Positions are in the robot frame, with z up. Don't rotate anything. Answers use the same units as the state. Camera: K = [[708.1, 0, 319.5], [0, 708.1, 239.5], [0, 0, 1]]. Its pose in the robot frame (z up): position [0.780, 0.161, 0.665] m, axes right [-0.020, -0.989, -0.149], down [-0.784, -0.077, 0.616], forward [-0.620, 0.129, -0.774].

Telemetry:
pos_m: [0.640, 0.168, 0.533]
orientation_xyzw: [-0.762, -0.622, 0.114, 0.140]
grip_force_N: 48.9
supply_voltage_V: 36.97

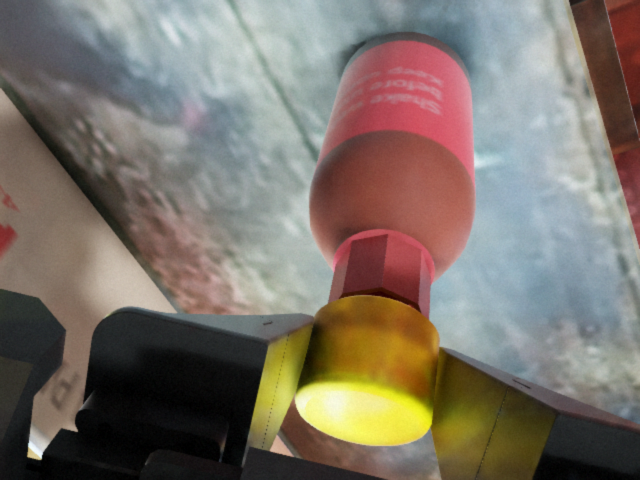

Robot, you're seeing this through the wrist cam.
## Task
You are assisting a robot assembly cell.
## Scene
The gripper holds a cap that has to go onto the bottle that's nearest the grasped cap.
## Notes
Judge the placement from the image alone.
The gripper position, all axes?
[0.640, 0.168, 0.533]

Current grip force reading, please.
48.9 N
